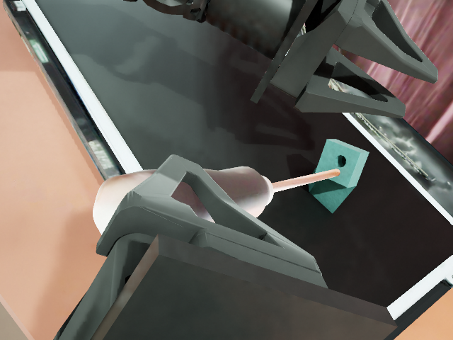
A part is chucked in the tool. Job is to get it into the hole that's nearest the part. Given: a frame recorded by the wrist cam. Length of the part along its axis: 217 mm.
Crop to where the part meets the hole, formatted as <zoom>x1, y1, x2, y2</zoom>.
<zoom>300, 140, 400, 240</zoom>
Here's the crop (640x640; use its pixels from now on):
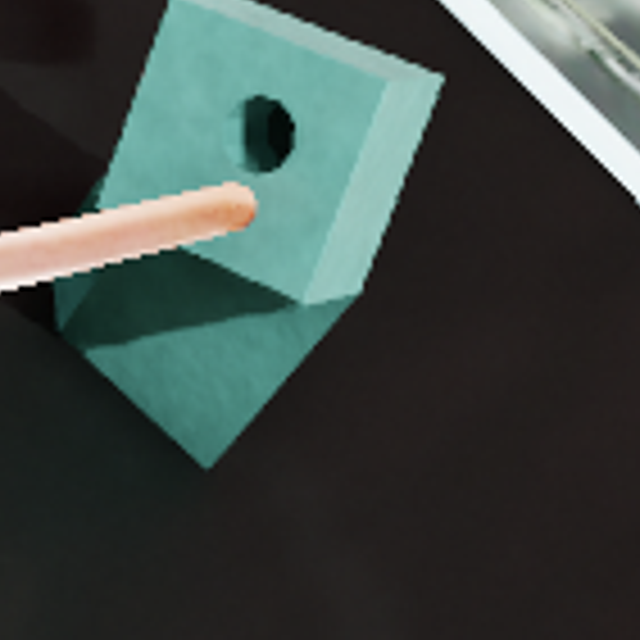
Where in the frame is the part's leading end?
x=233, y=206
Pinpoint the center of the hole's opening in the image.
x=258, y=135
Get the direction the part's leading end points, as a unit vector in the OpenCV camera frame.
[0.61, -0.06, 0.79]
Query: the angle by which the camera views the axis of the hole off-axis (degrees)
24
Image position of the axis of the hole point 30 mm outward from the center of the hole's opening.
x=150, y=146
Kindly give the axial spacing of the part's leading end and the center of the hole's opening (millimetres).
4.9
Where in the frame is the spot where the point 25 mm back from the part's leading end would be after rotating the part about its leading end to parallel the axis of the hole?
x=142, y=221
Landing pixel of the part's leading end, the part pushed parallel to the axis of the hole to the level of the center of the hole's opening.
x=250, y=204
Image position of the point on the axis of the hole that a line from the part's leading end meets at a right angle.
x=242, y=136
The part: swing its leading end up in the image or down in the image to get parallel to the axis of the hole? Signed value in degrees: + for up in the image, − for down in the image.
0
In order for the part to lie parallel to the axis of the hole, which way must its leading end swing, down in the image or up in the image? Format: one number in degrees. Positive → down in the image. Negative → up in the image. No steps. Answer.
0
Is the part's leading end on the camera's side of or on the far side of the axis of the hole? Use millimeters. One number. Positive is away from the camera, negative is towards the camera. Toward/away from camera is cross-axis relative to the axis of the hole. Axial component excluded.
2.3
